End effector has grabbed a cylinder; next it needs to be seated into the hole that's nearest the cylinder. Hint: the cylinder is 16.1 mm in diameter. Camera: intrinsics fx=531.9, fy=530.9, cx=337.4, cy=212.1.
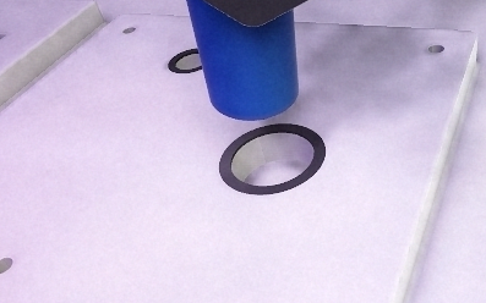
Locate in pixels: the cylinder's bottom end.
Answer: [254, 92]

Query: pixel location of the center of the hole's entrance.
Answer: [272, 156]

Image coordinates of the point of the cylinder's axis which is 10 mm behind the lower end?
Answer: [247, 45]

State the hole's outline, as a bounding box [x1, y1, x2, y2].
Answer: [230, 130, 313, 186]

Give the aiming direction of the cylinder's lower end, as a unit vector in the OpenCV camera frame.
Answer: [0.00, 0.62, 0.78]

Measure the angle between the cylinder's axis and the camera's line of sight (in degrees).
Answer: 52°

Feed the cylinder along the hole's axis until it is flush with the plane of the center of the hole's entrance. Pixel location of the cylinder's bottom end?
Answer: [272, 157]

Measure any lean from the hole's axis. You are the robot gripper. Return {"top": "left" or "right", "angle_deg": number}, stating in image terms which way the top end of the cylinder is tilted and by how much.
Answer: {"top": "right", "angle_deg": 5}

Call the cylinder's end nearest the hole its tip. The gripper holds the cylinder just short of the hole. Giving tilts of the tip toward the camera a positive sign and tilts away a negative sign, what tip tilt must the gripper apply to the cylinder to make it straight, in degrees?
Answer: +7°

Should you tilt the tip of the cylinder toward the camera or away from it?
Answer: toward
